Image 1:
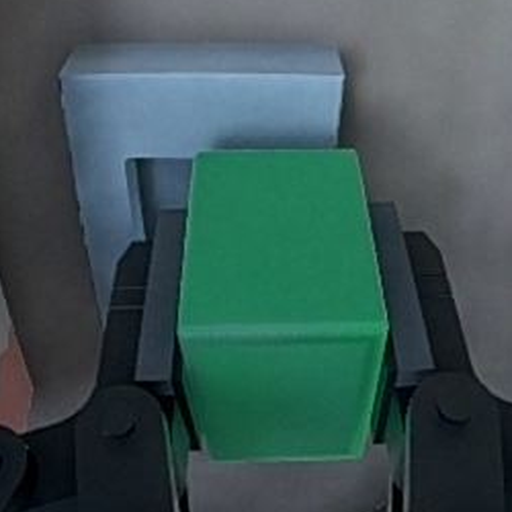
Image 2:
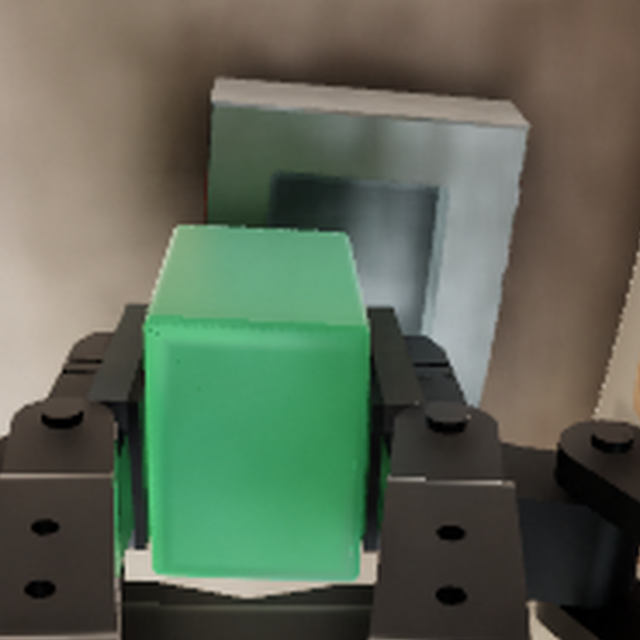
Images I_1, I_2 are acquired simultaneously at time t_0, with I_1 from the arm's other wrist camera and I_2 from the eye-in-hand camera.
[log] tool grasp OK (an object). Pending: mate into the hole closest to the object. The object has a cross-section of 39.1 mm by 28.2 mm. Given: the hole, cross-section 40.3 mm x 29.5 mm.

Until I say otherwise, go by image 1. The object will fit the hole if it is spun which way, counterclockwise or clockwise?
clockwise
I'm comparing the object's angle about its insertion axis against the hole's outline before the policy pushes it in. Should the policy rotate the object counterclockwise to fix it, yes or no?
No.
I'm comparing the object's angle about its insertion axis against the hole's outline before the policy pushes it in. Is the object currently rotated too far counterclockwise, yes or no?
Yes.
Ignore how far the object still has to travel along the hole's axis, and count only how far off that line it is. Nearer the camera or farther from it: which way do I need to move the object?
Farther from it.
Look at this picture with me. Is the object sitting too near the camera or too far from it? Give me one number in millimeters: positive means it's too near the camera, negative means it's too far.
+7.5 mm
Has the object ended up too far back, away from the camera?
No
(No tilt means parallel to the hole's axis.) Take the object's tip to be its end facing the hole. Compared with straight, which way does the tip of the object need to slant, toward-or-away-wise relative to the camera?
Away from the camera
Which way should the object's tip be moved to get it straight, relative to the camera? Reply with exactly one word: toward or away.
away
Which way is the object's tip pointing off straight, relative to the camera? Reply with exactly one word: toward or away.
toward
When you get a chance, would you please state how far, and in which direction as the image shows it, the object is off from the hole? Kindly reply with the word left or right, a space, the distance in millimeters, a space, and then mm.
right 14.1 mm
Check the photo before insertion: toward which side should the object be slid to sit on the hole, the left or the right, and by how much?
The left, 14.1 mm
